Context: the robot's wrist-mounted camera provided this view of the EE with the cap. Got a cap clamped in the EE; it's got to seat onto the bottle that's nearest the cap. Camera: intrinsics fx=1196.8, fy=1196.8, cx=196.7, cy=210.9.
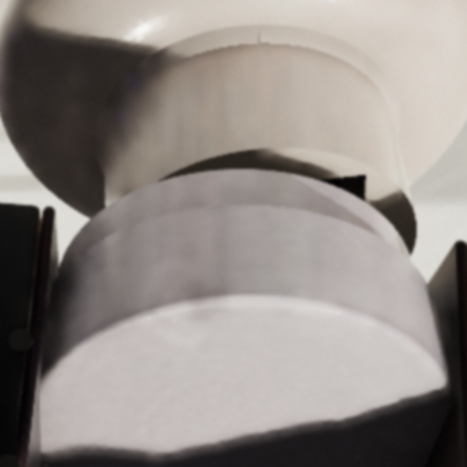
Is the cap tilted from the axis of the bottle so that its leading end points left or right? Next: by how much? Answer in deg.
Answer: 3 deg right
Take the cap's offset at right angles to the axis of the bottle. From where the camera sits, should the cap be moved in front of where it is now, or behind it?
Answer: in front
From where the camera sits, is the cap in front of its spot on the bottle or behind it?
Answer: behind
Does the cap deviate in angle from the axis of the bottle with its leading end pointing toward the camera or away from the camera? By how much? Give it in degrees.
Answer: 4 deg away
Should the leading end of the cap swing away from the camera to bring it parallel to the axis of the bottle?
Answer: no
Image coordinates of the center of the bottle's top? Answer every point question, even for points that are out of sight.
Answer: x=262, y=251
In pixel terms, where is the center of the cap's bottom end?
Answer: x=234, y=294
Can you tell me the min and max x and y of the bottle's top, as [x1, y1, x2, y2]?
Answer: [107, 148, 417, 335]
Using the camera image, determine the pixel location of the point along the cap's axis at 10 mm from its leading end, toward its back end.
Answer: x=238, y=375
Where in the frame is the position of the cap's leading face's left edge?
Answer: x=59, y=308
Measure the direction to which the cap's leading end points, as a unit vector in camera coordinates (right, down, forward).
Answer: [-0.01, -0.73, 0.68]
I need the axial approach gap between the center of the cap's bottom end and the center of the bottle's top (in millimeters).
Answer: 4
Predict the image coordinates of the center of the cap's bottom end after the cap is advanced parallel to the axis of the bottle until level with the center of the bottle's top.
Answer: x=231, y=265
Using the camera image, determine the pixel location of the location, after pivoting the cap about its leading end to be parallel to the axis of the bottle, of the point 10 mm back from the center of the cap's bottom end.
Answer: x=243, y=379
